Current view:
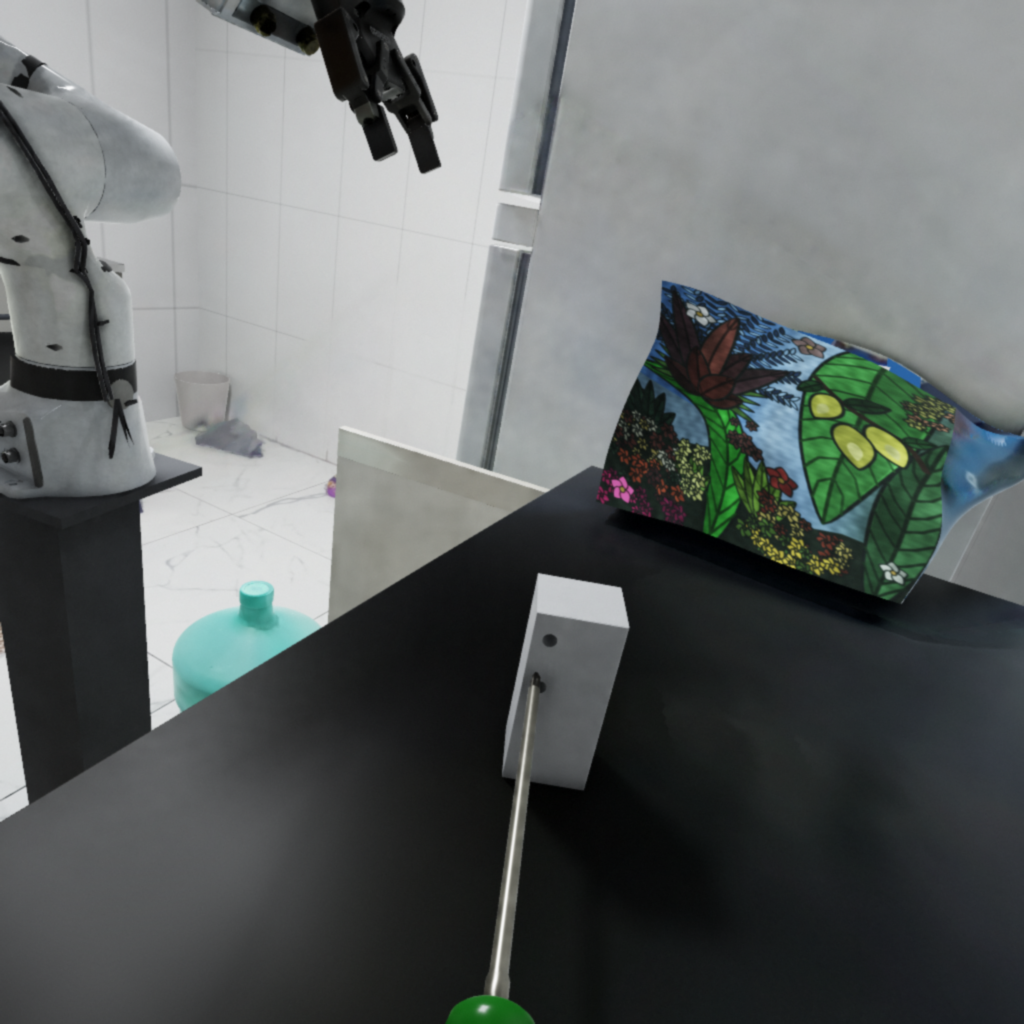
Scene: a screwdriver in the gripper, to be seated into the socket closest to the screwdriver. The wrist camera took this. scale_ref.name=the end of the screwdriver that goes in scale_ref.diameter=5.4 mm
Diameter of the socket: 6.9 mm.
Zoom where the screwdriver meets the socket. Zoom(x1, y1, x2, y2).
zoom(480, 610, 580, 710)
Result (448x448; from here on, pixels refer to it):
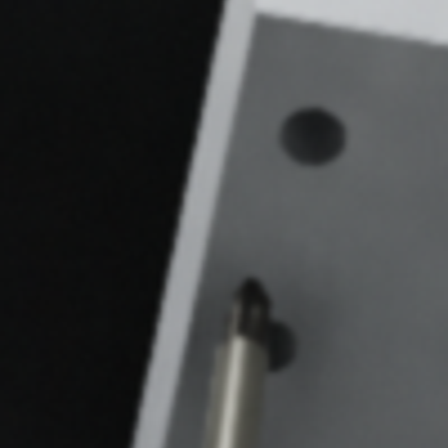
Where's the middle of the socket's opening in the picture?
(265, 345)
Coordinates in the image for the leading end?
(252, 281)
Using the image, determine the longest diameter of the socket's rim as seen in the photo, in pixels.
65
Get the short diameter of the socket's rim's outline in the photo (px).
53
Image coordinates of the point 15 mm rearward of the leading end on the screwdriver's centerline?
(240, 372)
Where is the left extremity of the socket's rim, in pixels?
(232, 344)
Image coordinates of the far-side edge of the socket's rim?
(264, 372)
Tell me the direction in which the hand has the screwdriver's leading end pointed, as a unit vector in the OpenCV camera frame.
[0.11, -0.38, 0.92]
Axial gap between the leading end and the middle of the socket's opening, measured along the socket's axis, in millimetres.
1 mm
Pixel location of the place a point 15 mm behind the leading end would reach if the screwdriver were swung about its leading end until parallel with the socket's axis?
(249, 373)
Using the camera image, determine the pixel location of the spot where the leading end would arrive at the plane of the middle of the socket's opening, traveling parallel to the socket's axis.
(252, 275)
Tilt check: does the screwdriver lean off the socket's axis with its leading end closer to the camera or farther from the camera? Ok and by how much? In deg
0°
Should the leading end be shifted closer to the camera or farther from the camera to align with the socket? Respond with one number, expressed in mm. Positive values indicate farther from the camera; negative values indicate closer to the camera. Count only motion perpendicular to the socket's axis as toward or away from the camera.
9
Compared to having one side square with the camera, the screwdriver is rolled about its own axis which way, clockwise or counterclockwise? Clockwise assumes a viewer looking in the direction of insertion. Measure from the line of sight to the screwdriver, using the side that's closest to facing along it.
clockwise
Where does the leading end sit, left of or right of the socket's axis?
left
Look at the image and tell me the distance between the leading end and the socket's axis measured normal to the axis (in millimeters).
9
